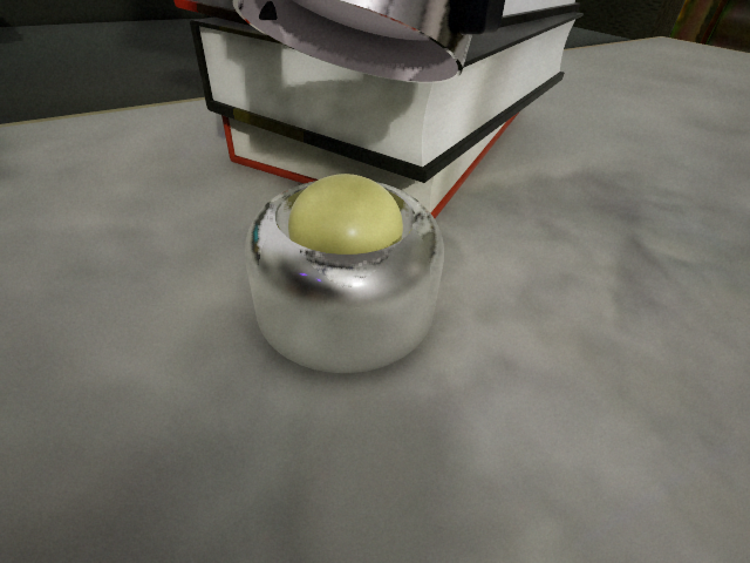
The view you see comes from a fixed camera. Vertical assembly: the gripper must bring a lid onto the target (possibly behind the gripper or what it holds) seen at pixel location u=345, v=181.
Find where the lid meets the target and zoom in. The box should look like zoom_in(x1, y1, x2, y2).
zoom_in(150, 0, 470, 320)
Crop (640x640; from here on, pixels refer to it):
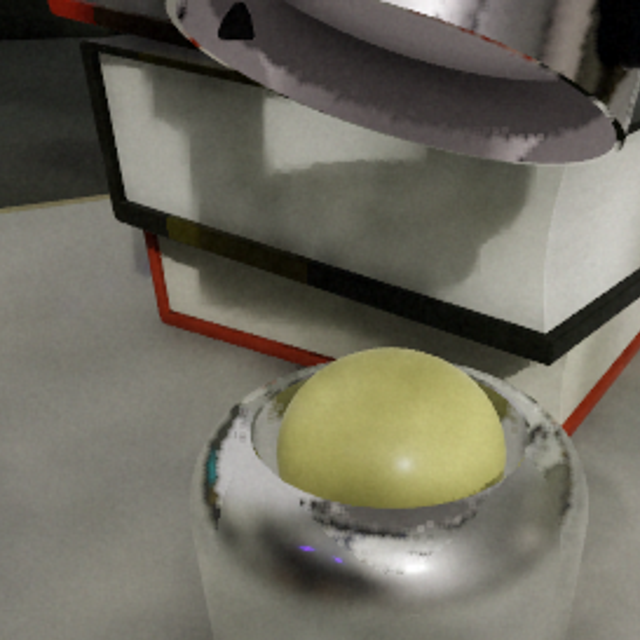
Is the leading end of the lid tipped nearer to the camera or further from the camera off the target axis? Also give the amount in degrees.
Nearer, 24 deg
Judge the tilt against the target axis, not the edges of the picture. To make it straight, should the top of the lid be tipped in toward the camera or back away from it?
It should be tipped 24 degrees in toward the camera.
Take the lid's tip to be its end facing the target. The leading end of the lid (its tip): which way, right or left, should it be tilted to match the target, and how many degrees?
Right, 13°
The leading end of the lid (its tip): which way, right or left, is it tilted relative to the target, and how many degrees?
Left, 13°
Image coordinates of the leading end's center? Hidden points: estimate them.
[402, 91]
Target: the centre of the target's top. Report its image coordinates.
[392, 363]
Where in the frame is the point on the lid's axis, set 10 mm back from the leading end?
[419, 11]
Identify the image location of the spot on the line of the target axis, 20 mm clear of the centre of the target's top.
[391, 246]
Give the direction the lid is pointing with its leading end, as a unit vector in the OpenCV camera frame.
[-0.24, 0.94, 0.26]
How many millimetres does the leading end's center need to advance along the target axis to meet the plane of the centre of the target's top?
42 mm
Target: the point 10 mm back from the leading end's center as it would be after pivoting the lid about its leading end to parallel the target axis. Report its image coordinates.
[403, 5]
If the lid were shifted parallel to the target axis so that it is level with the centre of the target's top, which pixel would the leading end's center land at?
[401, 364]
